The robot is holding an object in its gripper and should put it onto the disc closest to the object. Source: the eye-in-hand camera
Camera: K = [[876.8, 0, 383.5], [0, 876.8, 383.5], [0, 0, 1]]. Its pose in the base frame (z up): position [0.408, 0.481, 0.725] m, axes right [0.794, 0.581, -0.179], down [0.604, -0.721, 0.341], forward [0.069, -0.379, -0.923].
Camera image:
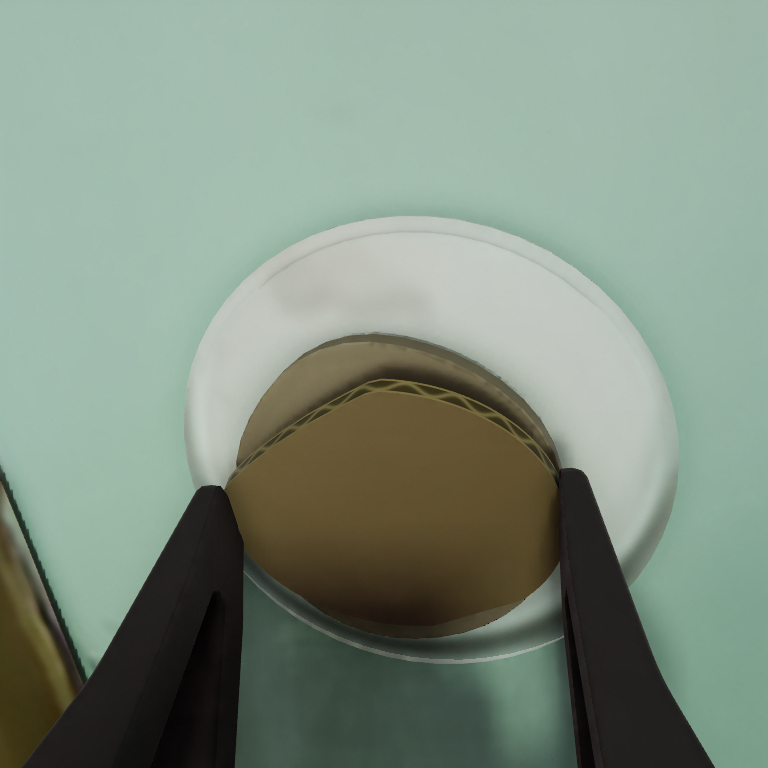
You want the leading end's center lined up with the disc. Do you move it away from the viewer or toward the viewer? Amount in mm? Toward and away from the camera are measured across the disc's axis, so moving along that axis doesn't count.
Away, 4 mm

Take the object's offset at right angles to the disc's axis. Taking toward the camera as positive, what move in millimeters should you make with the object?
-4 mm

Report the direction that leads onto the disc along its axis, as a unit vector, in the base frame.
[0.00, 0.00, -1.00]

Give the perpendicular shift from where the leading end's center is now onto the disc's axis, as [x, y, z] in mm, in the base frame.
[1.0, -3.4, 0.0]

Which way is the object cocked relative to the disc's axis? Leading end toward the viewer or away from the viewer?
Toward

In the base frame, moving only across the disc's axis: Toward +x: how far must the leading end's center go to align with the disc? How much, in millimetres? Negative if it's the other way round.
1

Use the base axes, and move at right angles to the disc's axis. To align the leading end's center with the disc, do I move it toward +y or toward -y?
-y

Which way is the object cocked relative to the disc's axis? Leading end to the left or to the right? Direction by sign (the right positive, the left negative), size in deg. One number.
-7.4

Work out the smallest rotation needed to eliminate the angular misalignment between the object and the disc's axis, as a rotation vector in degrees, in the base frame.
[-15, -13, 0]

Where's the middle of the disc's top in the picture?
(396, 498)

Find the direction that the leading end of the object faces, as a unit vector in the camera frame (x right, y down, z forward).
[0.14, -0.64, 0.75]

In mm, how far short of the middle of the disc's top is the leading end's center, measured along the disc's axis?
10 mm

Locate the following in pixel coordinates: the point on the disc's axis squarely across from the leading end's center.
(386, 527)

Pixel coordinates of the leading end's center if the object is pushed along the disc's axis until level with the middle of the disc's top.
(403, 481)
